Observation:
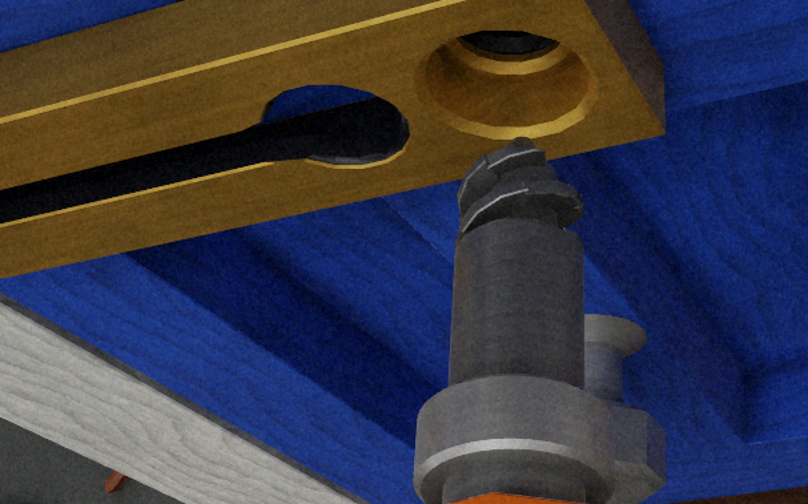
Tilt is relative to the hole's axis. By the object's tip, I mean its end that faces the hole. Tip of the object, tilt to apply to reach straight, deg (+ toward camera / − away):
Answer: 7°
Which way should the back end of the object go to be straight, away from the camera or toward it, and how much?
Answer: Away from the camera, 7 degrees.
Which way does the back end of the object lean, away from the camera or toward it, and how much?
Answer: Toward the camera, 7 degrees.
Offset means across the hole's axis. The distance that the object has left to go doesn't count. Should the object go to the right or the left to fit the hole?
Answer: It should go to the left.
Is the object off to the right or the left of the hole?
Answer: It's off to the right.
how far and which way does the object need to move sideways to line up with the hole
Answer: 1.7 mm left
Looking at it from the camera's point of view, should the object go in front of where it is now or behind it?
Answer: behind
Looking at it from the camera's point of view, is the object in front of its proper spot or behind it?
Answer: front
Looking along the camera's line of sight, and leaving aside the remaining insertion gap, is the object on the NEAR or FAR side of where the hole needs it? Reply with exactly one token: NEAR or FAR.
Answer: NEAR
